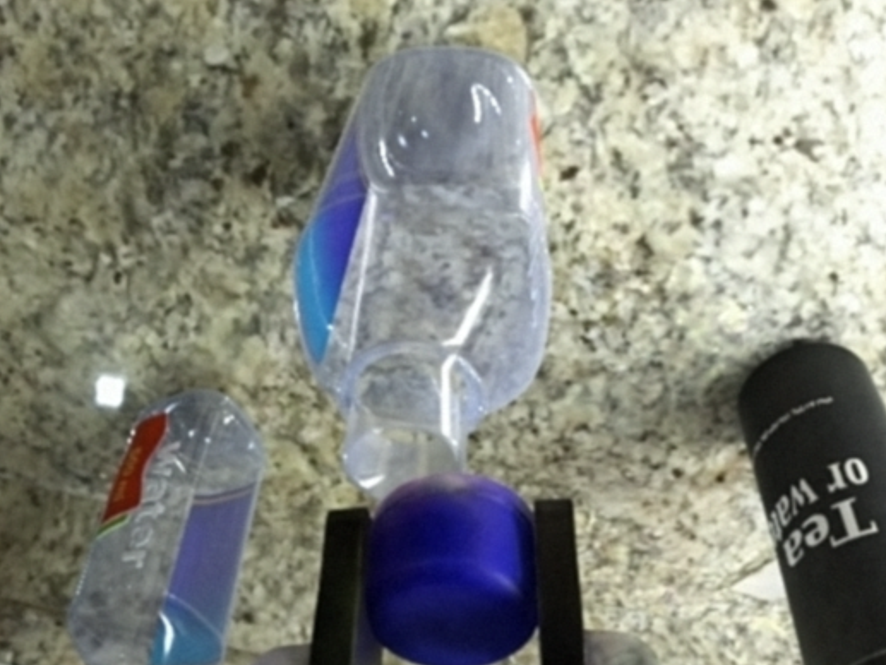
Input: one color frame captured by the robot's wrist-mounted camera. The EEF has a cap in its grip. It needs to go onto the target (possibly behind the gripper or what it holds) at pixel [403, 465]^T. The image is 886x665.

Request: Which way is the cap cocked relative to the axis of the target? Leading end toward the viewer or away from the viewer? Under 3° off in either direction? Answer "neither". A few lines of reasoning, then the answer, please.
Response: If it were straight, the cap would be seen about 52° from end-on
It's seen about 47° from end-on
Its rear end leans 52 - 47 = 5° toward the viewer, so its leading end points away from the viewer
So: Away
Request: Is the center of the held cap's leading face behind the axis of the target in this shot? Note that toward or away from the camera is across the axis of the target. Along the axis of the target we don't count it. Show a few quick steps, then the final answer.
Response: Leading end at (454, 534), target at (403, 465)
Gap along the axis ≈ 18.7 mm
Pushed straight on, it lands at (457, 459)
Its miss has a component of 9.3 px toward the viewer
Scale that way ≈ 3.39 px/mm
Offset = 9.3 / 3.39 = 2.7 mm
So: No
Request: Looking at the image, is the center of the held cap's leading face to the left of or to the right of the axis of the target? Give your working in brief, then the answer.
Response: Leading end at (454, 534), target at (403, 465)
Gap along the axis ≈ 18.7 mm
Pushed straight on, it lands at (457, 459)
Its miss has a component of 52.9 px to the right
Scale that way ≈ 4.99 px/mm
Offset = 52.9 / 4.99 = 10.6 mm
So: Right
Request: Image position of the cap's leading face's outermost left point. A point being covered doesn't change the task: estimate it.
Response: (371, 528)
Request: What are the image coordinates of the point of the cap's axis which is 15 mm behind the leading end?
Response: (451, 597)
